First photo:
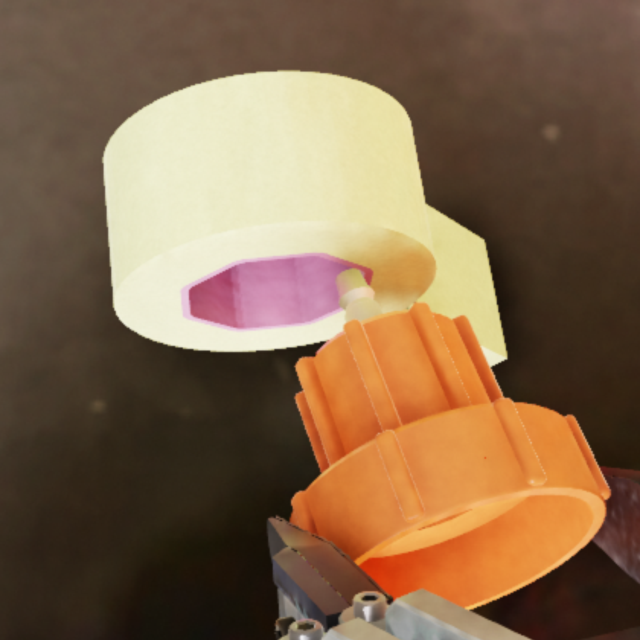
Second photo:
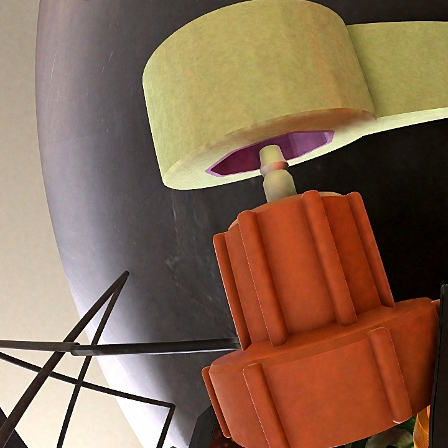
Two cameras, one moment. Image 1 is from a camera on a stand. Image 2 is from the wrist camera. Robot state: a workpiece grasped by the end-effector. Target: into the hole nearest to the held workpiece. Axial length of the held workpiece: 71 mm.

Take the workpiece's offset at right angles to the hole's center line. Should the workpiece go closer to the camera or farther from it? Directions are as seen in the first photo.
Farther

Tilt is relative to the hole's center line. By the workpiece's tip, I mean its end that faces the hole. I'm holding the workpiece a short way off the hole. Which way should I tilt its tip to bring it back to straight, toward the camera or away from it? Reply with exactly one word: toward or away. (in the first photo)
toward

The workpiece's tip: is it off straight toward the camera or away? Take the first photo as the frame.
Away, by 9°.

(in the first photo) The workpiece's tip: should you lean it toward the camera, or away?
toward

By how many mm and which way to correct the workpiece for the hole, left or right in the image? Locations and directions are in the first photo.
16.8 mm left

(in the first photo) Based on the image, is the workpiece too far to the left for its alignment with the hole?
No

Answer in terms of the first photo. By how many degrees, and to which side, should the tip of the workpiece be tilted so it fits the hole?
11° to the right

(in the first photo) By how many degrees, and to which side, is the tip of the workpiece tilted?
11° to the left

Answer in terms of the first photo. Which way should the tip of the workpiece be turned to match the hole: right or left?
Right
